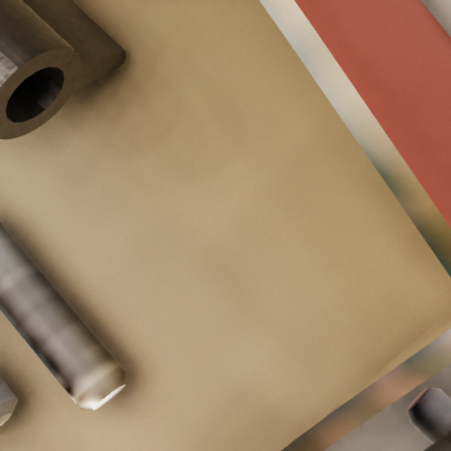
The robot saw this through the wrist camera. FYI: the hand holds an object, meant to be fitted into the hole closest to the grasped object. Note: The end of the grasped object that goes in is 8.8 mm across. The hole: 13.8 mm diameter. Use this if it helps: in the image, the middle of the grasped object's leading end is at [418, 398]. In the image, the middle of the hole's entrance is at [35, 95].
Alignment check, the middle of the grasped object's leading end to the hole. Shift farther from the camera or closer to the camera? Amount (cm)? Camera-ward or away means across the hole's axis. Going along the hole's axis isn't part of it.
Closer, 0.2 cm
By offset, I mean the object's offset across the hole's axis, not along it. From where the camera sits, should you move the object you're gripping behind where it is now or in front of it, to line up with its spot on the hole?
In front
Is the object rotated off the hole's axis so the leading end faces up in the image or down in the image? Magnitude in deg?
0°
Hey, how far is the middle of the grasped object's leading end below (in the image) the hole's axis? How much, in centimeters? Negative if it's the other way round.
-0.9
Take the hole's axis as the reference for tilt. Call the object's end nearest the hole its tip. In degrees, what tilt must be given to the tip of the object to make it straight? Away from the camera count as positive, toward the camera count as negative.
+7°
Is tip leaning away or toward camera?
toward
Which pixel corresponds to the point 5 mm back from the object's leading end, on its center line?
[437, 417]
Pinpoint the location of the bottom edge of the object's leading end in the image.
[403, 413]
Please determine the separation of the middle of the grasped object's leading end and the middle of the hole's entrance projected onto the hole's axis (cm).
9.4 cm
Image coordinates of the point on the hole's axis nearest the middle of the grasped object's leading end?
[387, 432]
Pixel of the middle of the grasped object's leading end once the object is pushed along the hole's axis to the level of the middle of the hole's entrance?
[70, 67]
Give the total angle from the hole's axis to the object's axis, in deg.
7°
